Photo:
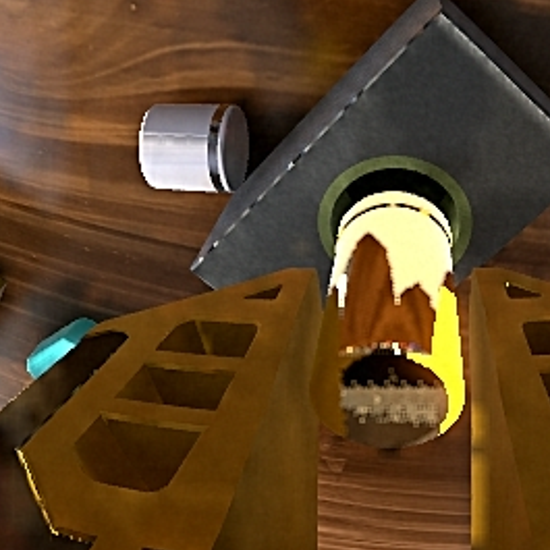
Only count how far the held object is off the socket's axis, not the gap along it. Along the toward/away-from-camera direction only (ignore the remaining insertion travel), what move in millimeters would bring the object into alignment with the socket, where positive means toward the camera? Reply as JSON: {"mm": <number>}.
{"mm": -2.0}
